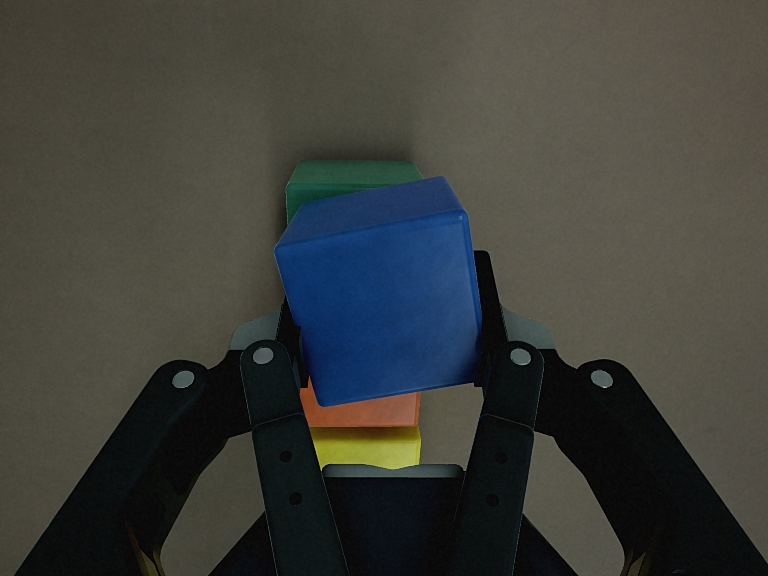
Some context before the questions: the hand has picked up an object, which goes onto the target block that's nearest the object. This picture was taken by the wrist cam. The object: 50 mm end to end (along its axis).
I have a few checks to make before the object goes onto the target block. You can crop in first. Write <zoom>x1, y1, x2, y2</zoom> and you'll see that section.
<zoom>150, 30, 520, 400</zoom>
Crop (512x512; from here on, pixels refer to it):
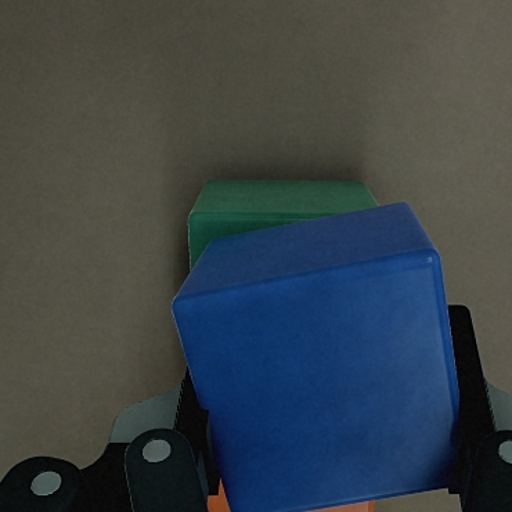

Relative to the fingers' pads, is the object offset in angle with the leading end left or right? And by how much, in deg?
0 deg

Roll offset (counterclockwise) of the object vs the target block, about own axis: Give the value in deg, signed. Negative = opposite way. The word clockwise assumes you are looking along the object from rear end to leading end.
12

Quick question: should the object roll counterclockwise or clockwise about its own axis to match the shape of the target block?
Clockwise

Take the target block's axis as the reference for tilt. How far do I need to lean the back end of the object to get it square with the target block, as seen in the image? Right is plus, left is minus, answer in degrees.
3°

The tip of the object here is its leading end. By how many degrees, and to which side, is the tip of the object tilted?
3° to the right

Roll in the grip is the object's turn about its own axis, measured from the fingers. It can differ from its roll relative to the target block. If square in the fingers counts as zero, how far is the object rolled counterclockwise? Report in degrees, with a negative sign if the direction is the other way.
11

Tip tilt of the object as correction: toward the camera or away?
As correction, the tip should be tilted 2° toward the camera.
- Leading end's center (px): [326, 314]
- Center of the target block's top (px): [288, 310]
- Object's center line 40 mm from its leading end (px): [327, 378]
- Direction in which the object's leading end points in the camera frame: [0.00, -0.38, 0.92]
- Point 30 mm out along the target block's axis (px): [290, 356]
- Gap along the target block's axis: 4.0 mm
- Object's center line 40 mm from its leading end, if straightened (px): [339, 382]
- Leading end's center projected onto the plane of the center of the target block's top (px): [325, 309]
